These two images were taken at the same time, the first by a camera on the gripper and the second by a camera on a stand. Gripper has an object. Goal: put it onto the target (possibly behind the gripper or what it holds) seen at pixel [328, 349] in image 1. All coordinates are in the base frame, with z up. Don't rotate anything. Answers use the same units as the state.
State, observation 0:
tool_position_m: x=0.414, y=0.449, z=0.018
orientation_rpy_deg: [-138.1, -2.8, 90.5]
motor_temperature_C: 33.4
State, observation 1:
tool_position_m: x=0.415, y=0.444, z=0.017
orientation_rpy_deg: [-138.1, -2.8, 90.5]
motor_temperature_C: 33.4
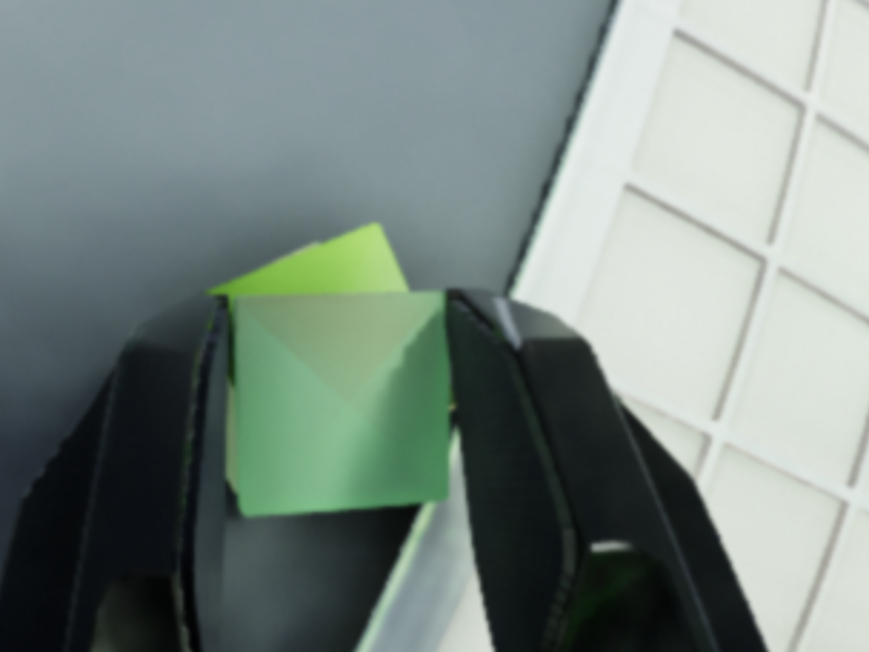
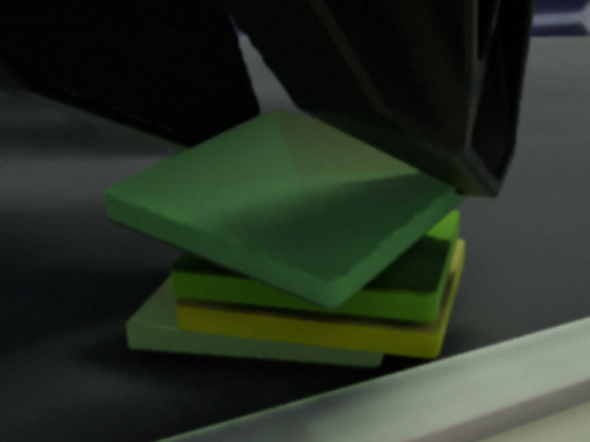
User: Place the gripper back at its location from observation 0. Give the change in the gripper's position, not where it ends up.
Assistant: x=-0.001, y=0.005, z=0.001
